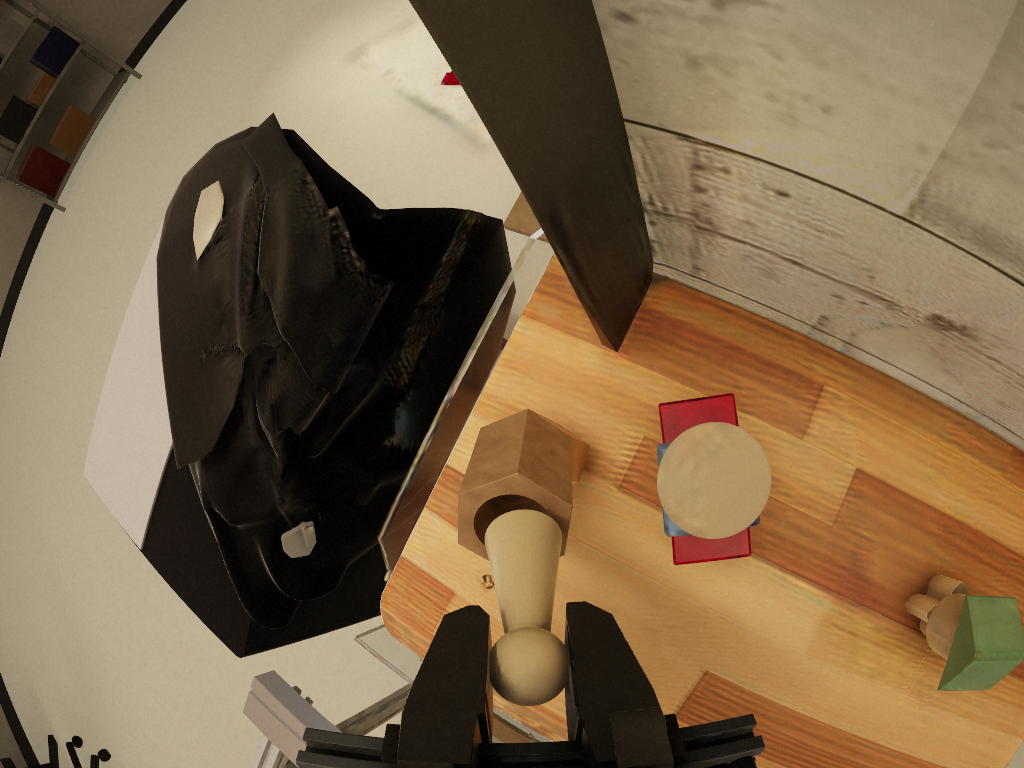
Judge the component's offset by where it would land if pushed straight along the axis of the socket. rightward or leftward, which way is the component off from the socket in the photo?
rightward

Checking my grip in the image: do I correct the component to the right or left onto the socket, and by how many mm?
Left, 3.9 mm

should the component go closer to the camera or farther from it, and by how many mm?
farther from the camera, 4.0 mm

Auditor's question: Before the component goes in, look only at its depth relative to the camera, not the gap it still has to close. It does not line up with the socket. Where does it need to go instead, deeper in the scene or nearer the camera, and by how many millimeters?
Deeper in the scene, 4.0 mm

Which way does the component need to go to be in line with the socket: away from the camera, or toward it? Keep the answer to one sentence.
It needs to go away from the camera.

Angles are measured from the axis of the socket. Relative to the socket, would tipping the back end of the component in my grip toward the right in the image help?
No
